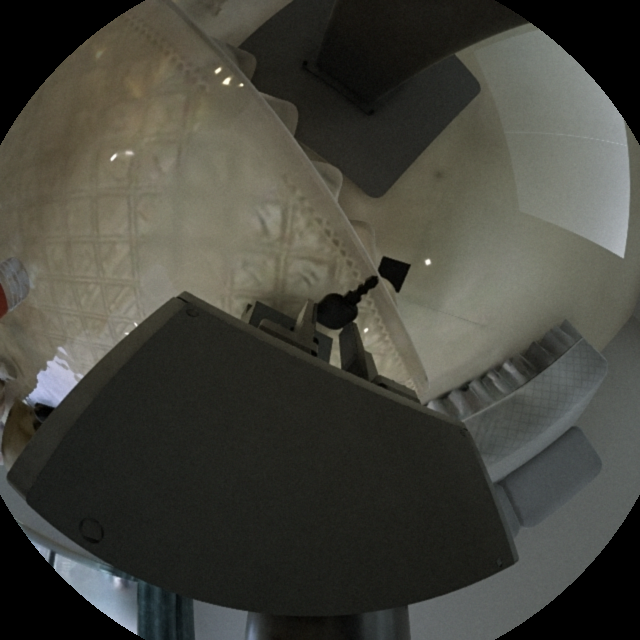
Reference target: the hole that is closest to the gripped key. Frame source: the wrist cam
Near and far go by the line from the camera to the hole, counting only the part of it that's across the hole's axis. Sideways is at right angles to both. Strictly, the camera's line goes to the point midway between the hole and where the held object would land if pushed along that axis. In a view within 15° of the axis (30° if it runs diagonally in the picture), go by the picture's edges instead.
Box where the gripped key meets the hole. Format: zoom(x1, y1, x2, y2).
zoom(260, 230, 410, 380)
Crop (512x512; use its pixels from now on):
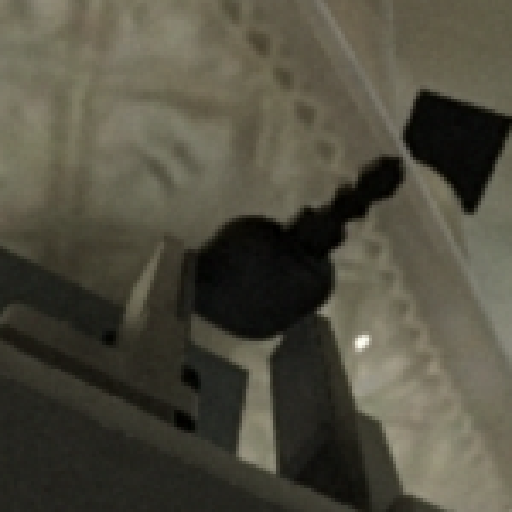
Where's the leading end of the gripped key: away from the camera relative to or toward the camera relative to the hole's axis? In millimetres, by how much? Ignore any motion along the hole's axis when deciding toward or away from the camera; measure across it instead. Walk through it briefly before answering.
Leading end at (213, 313), hole at (151, 366)
Gap along the axis ≈ 19.8 mm
Pushed straight in, it lands at (167, 344)
Its miss has a component of 25.3 px away from the camera
Scale that way ≈ 3.27 px/mm
Offset = 25.3 / 3.27 = 7.7 mm
Answer: Away, 7.7 mm
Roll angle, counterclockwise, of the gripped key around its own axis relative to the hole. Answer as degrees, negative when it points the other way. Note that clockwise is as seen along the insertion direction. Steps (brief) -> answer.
Across its leading end, its midline runs from (180, 295) to (245, 332)
Matched to the hole, that would run from (179, 298) to (246, 328)
So it's rolled about 7° clockwise
Answer: -7
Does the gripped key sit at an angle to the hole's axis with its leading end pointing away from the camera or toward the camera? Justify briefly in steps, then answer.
If it were straight, the gripped key would be seen about 43° from end-on
It's seen about 36° from end-on
Its back end leans 43 - 36 = 7° toward the camera, so its leading end points away from the camera
Answer: Away
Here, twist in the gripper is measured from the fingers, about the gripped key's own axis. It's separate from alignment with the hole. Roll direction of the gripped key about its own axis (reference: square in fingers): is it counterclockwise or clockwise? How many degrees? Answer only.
Clockwise, 1°
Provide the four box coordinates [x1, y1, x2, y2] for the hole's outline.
[99, 330, 200, 401]
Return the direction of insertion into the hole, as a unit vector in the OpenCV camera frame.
[-0.56, 0.38, 0.74]
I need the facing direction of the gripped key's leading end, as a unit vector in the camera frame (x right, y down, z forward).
[-0.45, 0.37, 0.81]
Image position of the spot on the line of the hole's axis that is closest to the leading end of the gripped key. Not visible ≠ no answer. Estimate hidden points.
(198, 337)
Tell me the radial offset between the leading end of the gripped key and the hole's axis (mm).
8.1 mm
